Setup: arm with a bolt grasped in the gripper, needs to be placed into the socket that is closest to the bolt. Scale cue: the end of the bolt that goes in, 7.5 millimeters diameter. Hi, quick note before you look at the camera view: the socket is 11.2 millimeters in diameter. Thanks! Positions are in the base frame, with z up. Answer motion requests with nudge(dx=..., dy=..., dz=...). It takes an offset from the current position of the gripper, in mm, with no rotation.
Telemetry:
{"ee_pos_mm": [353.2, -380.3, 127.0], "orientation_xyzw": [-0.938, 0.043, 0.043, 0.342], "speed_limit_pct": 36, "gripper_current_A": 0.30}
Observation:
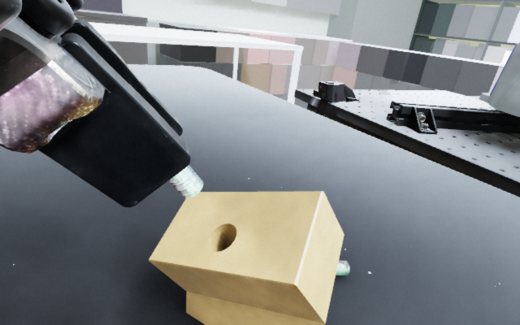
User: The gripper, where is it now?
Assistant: [353.2, -380.3, 127.0]
